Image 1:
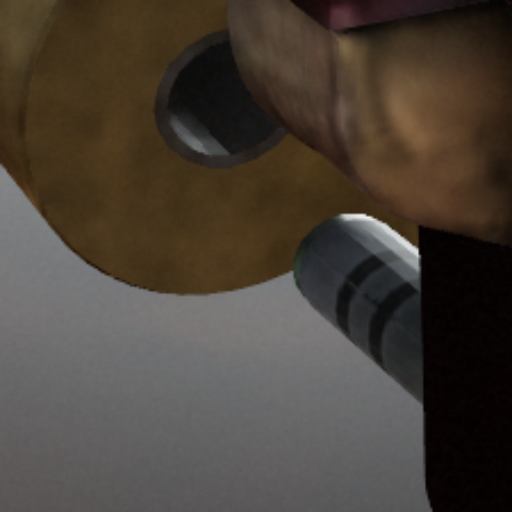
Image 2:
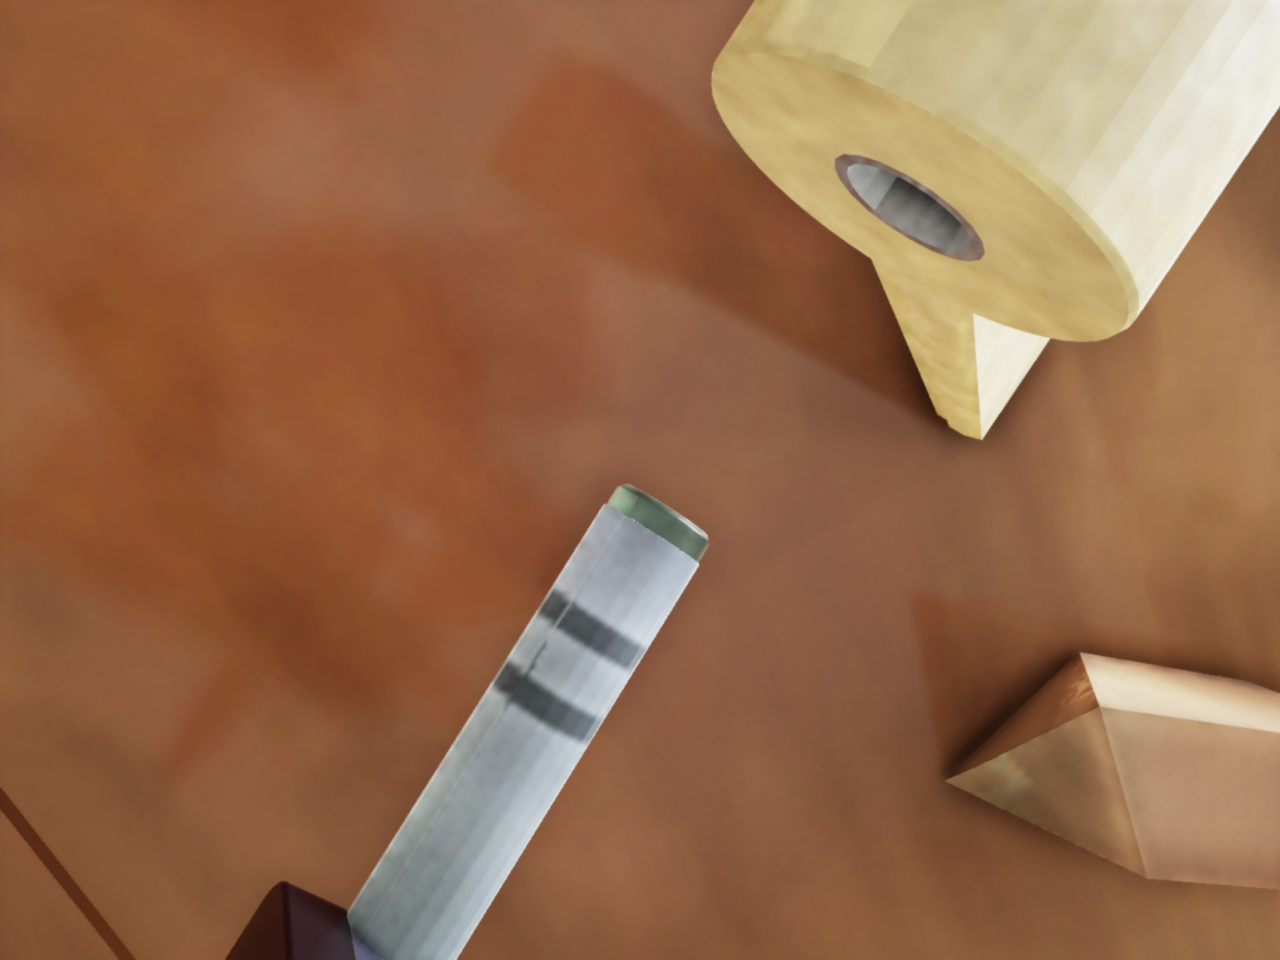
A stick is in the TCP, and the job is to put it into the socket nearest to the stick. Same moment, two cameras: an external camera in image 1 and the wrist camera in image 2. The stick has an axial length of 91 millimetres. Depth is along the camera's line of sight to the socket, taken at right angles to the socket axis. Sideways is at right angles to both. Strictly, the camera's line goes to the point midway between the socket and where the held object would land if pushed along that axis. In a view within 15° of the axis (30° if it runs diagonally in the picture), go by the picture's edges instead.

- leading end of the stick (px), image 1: (342, 260)
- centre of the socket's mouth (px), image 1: (231, 98)
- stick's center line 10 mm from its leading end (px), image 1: (398, 308)
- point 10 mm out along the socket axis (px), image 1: (282, 151)
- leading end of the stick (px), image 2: (667, 509)
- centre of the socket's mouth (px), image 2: (907, 209)
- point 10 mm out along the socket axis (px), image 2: (827, 330)
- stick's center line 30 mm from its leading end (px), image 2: (431, 887)
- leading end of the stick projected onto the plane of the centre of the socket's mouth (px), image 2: (879, 189)
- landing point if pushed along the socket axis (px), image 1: (202, 110)
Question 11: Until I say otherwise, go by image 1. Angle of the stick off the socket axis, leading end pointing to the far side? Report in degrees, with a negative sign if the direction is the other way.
6.1
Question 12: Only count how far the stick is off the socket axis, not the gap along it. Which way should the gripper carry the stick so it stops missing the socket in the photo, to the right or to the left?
It should carry it to the right.
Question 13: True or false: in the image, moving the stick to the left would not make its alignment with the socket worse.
False
